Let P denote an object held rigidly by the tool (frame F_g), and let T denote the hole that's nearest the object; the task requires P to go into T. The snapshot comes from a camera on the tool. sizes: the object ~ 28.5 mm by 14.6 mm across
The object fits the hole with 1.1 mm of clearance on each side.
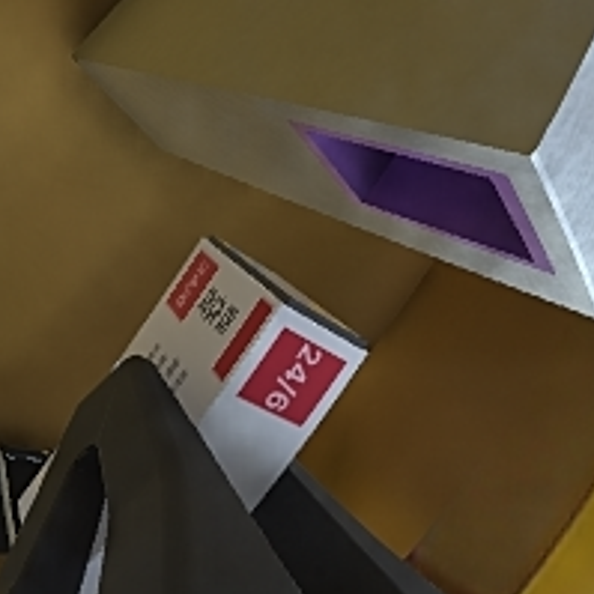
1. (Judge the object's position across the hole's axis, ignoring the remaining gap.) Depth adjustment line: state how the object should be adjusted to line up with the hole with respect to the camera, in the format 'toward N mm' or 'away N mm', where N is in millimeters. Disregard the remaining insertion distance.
toward 10 mm

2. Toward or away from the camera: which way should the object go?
Toward the camera

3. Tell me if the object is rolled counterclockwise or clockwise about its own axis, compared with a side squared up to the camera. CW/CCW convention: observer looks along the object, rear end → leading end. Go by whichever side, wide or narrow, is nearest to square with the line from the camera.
clockwise

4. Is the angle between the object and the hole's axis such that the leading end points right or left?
left

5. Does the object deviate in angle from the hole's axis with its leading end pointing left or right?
left

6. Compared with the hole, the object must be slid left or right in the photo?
Right

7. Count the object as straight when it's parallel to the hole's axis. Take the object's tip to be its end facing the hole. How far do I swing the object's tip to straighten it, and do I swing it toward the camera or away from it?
11°, away from the camera

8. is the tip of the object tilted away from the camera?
no

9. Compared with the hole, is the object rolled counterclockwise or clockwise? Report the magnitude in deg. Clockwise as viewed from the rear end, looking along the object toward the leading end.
counterclockwise, 12°
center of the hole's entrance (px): (415, 192)
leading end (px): (282, 283)
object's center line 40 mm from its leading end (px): (119, 510)
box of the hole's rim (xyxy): [303, 129, 535, 263]
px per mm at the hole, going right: 7.9
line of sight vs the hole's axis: 70°
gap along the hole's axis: 17 mm
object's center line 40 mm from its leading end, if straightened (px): (91, 512)
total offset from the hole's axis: 13 mm
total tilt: 11°
